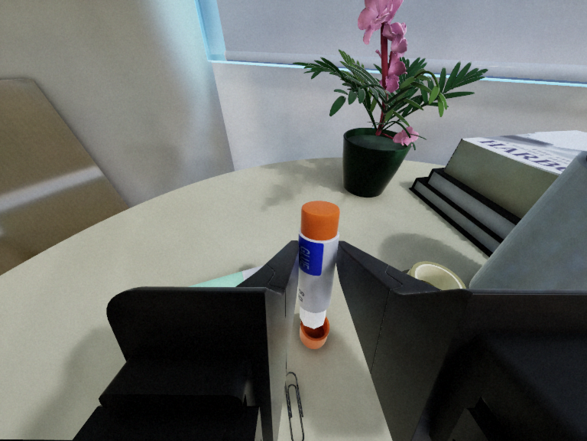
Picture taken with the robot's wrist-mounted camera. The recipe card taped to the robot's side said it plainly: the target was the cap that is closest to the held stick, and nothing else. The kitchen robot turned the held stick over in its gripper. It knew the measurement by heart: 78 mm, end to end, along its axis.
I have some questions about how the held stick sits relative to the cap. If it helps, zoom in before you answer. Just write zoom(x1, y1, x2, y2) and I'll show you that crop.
zoom(240, 240, 390, 390)
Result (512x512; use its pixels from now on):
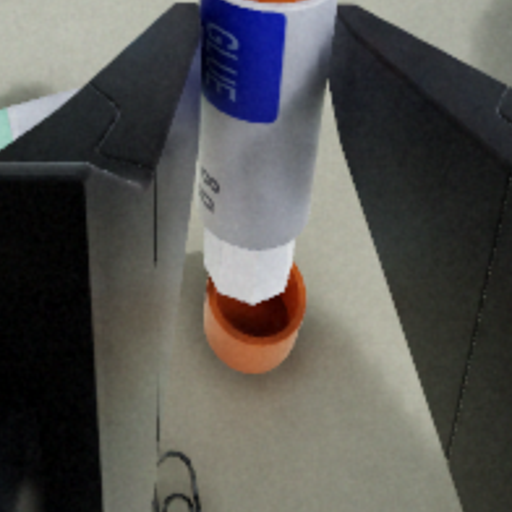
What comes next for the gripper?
Swing the held stick's top 5 degrees right and 14 degrees towards the camera, pivoting on its lower end. Shift the held stick 2.8 mm right and 3.7 mm away from the camera. Then guide it straight in.
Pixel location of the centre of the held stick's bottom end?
[248, 263]
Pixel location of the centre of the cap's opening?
[256, 290]
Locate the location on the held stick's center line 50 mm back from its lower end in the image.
[263, 52]
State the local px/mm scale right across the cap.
4.8
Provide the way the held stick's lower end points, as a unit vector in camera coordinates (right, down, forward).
[0.00, 0.89, 0.46]
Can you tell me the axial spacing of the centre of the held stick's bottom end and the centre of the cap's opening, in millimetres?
20.5 mm
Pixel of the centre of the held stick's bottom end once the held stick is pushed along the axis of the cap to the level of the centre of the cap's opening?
[239, 303]
